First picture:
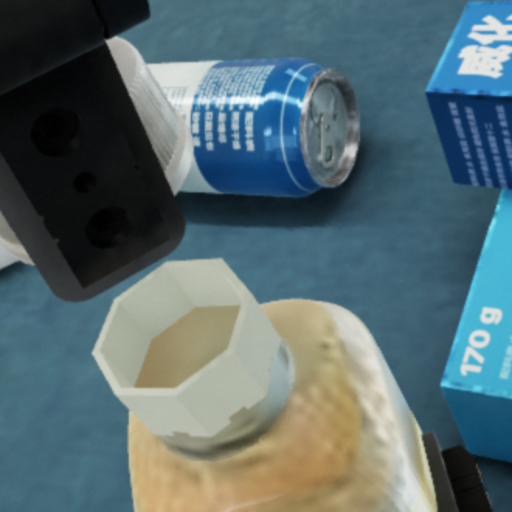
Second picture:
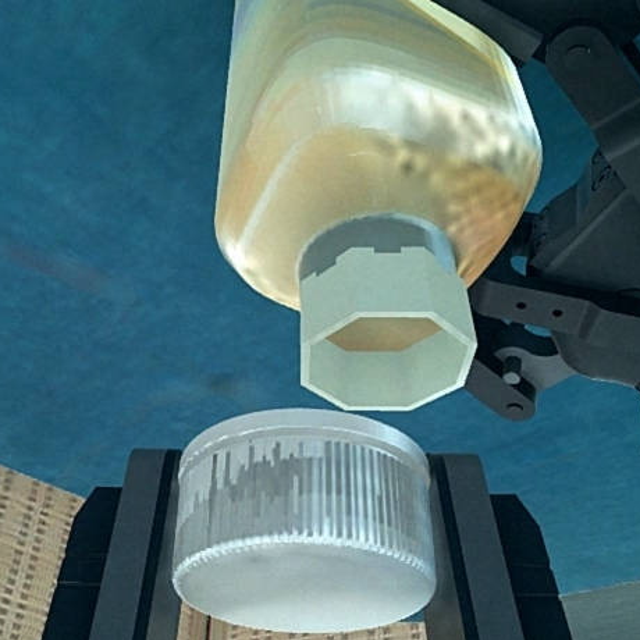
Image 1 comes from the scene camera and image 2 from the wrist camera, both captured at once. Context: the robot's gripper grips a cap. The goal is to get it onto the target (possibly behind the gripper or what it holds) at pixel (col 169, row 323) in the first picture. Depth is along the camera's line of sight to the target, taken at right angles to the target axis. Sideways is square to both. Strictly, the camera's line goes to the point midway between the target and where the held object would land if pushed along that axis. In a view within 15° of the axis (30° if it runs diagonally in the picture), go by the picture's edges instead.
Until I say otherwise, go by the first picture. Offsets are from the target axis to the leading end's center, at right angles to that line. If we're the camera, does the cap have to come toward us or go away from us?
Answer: toward us

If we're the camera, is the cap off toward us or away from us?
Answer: away from us

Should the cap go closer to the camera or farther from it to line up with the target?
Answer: Closer
